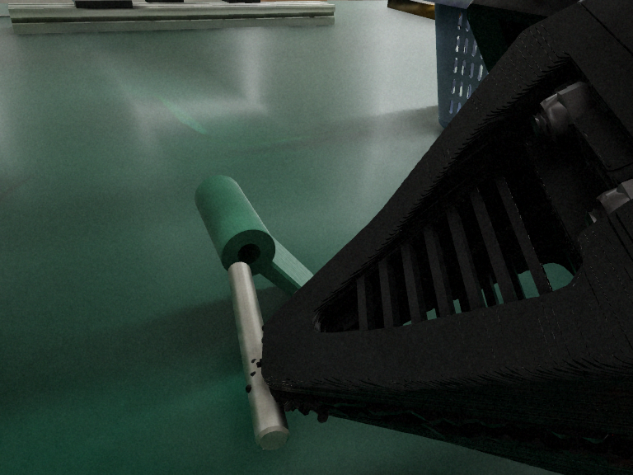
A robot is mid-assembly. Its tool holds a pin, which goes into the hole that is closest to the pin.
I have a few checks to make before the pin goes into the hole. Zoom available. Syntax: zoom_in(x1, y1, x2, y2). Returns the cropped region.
zoom_in(160, 190, 300, 330)
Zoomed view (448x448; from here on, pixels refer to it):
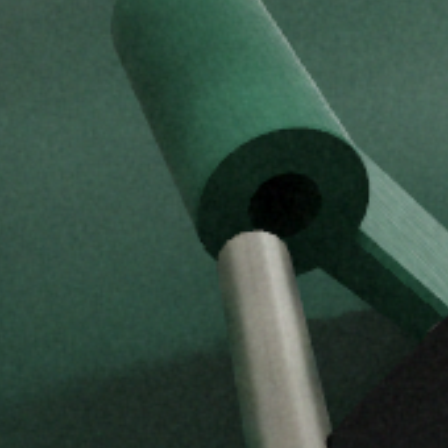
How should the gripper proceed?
Swing the pin's back end 8° to the right and 4° away from the viewer, pivoting on its leading end. Move the pin 4.6 mm to the right and 3.4 mm away from the viewer. Then slide it straight in.
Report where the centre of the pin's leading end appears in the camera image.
[252, 258]
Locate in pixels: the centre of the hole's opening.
[285, 205]
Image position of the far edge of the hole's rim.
[299, 233]
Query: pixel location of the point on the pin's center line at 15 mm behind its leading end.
[274, 365]
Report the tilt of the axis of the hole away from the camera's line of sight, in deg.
36
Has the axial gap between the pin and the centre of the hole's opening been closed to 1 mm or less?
no
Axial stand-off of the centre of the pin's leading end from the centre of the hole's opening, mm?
9.4 mm
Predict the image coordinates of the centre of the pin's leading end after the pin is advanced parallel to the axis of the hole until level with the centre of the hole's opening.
[225, 201]
